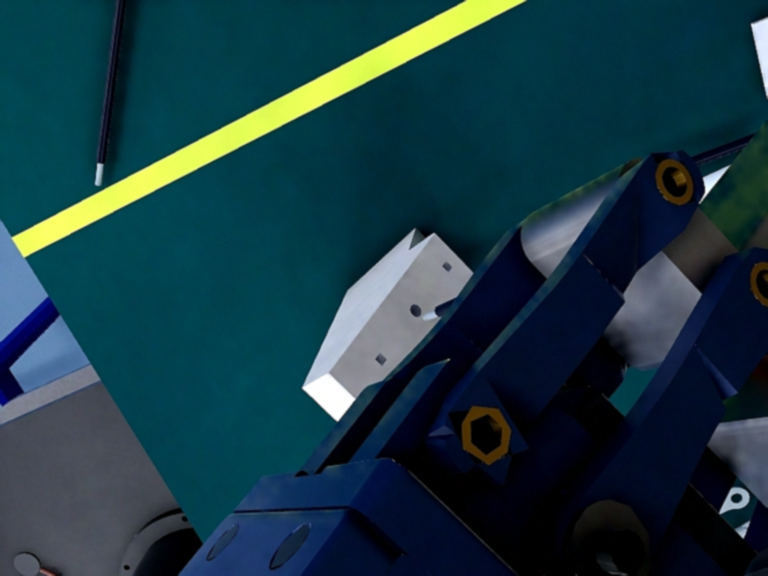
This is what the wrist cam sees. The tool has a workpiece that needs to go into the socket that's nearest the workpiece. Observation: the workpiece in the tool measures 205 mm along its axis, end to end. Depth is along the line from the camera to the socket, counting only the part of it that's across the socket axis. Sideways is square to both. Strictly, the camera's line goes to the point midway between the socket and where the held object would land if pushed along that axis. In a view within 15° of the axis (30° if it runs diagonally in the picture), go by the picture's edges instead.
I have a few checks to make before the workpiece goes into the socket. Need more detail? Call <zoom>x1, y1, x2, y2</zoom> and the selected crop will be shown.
<zoom>380, 290, 480, 390</zoom>
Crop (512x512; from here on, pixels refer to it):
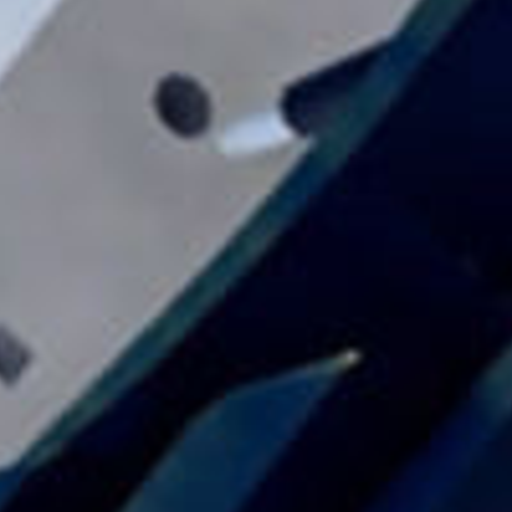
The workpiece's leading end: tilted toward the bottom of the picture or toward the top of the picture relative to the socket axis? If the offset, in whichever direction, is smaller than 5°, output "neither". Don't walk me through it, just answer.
neither
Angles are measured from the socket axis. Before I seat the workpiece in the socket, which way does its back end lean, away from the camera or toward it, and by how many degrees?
Toward the camera, by 10 degrees.
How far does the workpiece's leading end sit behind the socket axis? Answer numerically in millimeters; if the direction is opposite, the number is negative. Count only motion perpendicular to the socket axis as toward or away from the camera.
-6
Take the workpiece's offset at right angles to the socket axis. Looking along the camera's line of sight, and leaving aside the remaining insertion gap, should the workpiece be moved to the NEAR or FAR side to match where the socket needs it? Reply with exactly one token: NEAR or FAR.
FAR
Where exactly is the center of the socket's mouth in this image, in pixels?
(183, 105)
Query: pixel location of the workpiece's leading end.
(234, 141)
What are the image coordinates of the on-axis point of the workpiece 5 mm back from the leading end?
(270, 125)
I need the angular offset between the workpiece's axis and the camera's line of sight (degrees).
31
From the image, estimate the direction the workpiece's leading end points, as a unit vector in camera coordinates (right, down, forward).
[-0.43, 0.23, 0.87]
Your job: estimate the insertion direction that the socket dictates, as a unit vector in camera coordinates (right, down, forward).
[-0.54, 0.35, 0.77]
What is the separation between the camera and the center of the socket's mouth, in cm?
31.2 cm
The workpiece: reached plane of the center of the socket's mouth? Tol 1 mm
no
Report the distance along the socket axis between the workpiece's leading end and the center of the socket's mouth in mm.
9 mm
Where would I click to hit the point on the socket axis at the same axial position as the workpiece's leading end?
(262, 59)
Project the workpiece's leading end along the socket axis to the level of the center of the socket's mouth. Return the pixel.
(154, 186)
